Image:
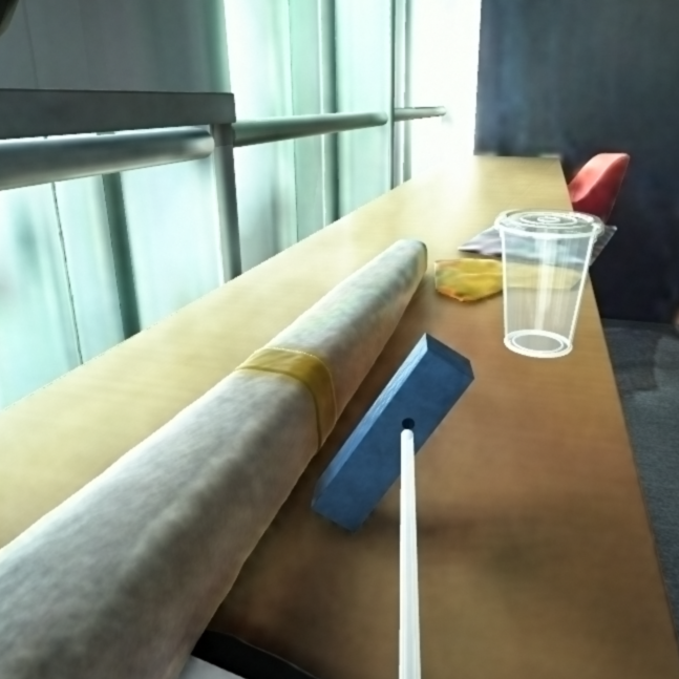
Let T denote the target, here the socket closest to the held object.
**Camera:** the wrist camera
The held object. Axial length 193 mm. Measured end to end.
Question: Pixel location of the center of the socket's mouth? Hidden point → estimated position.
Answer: (408, 423)
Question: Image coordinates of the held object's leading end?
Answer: (407, 434)
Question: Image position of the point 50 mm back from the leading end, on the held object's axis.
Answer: (407, 497)
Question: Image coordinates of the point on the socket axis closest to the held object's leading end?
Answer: (408, 439)
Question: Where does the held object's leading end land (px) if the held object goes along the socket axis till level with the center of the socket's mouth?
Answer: (406, 419)
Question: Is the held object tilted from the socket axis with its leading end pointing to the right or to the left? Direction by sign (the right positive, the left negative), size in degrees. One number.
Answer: 0
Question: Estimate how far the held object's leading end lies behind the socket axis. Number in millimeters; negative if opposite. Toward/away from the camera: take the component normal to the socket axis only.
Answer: -2.3
